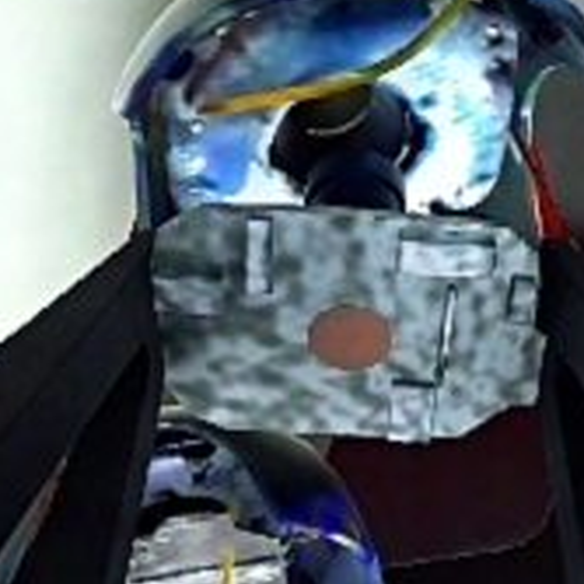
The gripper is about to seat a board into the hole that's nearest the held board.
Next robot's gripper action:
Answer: Swing the board's tail end 11.4 degrees right and 6.8 degrees away from the camera, pivoting on its leading end. Then slide it straight in.
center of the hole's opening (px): (342, 141)
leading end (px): (355, 188)
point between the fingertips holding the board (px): (352, 267)
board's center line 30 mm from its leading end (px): (350, 320)
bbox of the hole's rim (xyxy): [273, 82, 410, 196]
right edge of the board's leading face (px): (404, 178)
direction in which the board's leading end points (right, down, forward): [0.03, -0.50, 0.86]
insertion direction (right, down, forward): [-0.19, -0.55, 0.82]
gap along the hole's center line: 11 mm
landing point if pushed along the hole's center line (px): (343, 150)
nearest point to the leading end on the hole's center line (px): (355, 180)
